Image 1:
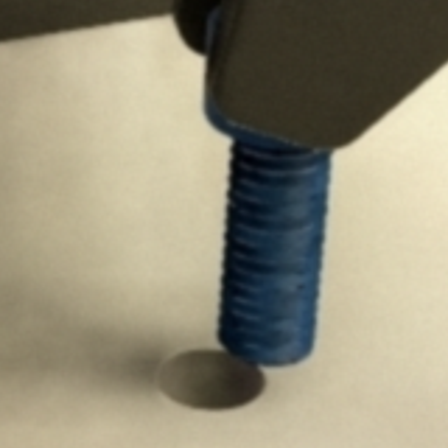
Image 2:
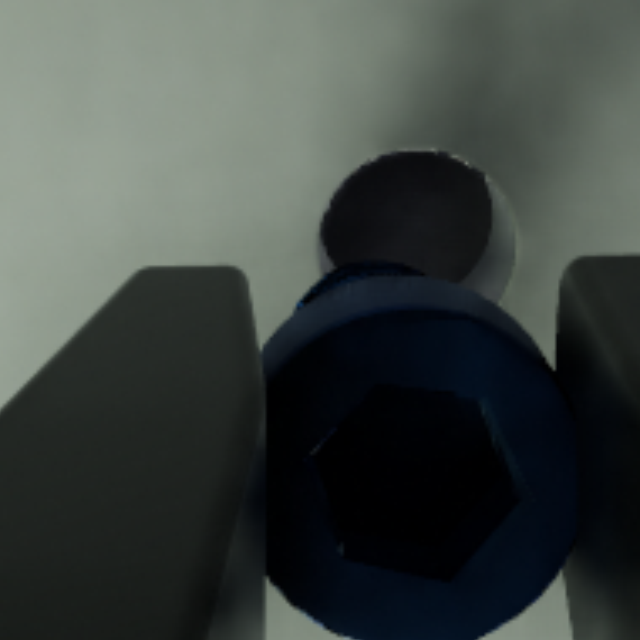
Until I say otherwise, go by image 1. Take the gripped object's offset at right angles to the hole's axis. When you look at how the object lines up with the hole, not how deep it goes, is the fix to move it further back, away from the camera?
Yes

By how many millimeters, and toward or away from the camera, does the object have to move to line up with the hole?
1 mm away from the camera.

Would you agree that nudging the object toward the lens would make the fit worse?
Yes

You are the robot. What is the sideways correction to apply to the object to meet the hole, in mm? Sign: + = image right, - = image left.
-4 mm

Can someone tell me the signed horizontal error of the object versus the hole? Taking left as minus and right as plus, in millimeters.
+4 mm

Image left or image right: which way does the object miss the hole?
Image right
